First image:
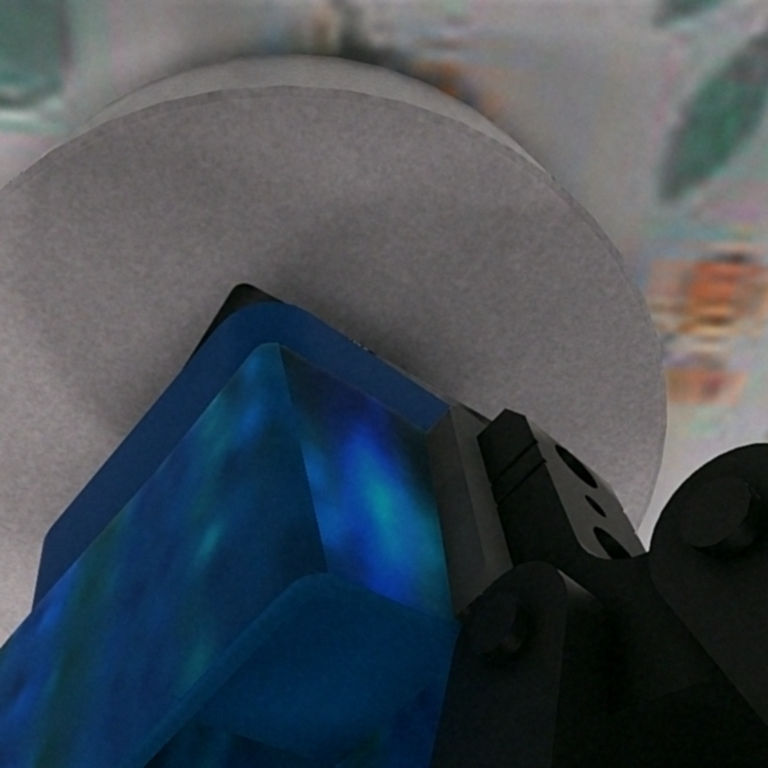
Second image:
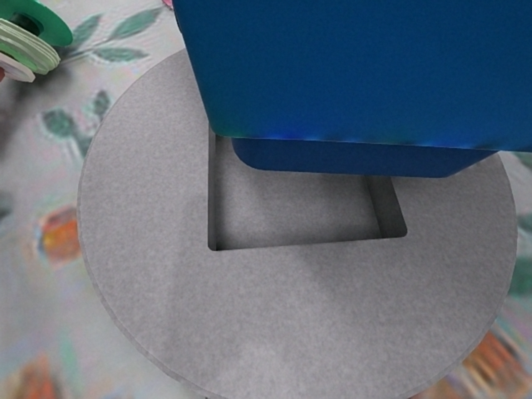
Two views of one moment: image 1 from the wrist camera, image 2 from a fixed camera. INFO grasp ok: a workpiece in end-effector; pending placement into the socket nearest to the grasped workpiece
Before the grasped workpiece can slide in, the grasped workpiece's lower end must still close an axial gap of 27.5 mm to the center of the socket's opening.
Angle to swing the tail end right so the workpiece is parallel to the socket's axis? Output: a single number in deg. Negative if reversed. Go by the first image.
-8

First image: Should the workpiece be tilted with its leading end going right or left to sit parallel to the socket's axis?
Right

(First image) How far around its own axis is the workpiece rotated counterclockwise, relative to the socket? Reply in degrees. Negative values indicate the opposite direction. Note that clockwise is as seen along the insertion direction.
-7

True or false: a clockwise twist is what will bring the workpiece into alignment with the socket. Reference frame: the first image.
False

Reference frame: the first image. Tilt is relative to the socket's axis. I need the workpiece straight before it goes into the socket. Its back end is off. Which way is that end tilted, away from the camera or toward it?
Away from the camera.

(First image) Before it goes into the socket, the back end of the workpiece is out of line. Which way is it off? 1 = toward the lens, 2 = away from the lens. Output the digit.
2

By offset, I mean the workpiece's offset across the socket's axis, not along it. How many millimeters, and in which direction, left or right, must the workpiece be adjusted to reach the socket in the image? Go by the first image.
1.1 mm, right

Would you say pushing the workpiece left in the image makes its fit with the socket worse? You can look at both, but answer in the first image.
Yes

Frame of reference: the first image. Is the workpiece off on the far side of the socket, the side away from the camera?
No

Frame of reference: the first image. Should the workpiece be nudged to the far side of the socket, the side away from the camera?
Yes

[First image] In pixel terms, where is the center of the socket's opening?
(300, 479)

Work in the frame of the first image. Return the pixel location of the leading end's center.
(293, 511)

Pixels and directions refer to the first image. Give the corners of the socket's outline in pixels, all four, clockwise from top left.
(241, 275), (519, 436), (346, 637), (83, 523)

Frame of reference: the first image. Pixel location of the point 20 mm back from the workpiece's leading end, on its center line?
(312, 610)

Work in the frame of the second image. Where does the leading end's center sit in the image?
(345, 73)

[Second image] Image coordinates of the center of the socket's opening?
(297, 157)

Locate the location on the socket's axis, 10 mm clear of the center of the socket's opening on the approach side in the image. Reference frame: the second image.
(301, 139)

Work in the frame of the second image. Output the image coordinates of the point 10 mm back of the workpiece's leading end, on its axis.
(359, 42)

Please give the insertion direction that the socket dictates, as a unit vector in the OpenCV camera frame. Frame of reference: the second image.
[-0.02, 0.42, 0.91]

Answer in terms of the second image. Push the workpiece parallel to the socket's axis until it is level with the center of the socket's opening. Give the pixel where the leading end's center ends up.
(323, 137)

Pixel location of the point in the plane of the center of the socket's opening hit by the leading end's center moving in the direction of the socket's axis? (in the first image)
(295, 421)
